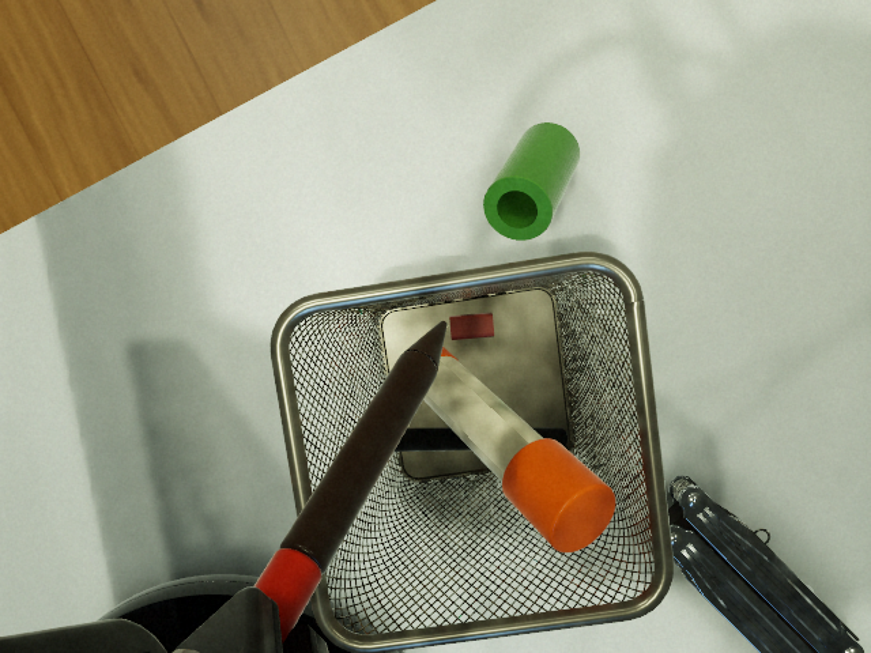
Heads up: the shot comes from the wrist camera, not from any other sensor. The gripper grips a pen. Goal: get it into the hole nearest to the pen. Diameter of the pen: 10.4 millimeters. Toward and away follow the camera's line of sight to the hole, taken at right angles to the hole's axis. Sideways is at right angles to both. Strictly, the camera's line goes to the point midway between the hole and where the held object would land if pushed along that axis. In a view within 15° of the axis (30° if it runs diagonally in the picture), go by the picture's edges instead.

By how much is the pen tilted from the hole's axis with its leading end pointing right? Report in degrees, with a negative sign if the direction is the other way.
1.0
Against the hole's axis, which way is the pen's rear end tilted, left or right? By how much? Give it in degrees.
1.0° left
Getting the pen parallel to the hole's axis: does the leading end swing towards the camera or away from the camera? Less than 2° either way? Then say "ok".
Away
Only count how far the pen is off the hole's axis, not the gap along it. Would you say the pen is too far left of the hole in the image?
Yes
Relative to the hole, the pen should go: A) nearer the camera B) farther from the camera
A
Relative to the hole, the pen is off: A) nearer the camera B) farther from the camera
B
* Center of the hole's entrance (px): [517, 209]
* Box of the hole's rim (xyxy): [496, 190, 537, 228]
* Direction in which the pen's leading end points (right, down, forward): [0.38, -0.63, 0.68]
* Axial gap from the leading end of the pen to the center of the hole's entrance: 56.0 mm
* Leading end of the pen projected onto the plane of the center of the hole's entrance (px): [501, 221]
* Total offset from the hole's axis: 6.9 mm
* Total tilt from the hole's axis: 5.8°
